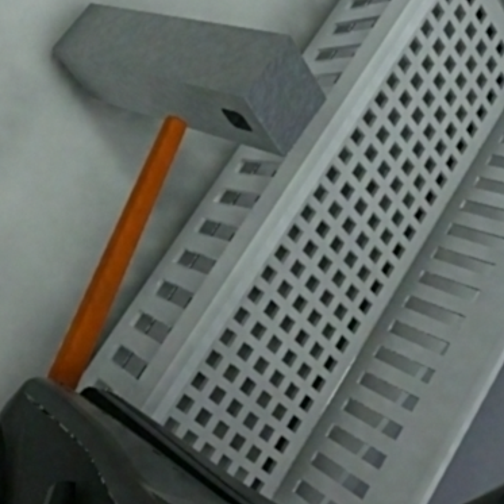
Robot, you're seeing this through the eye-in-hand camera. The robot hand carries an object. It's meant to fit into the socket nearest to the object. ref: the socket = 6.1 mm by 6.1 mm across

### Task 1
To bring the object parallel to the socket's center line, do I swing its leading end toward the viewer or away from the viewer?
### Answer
Away

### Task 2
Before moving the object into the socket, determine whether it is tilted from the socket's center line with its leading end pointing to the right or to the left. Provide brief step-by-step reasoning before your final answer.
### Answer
Leading end at (177, 119)
30 mm back along its center line: (114, 260)
If it were straight, that would be at (83, 240)
The difference has a component of 37.6 px to the right
At about 5.31 px/mm, that's 37.6 / 5.31 = 7.1 mm
Its rear end leans asin(7.1 / 30) = 14° that way, so its leading end points to the left
So: Left

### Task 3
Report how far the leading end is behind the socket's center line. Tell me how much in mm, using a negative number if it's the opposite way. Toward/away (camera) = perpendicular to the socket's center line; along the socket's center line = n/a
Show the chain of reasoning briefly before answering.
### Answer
Leading end at (177, 119), socket at (236, 120)
Gap along the axis ≈ 6.1 mm
Pushed straight in, it lands at (195, 96)
Its miss has a component of 6.0 px away from the viewer
Scale that way ≈ 1.8 px/mm
Offset = 6.0 / 1.8 = 3.3 mm
So: 3.3
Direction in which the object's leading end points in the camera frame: [0.40, -0.91, 0.13]
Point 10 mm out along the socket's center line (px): (207, 159)
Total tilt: 16°
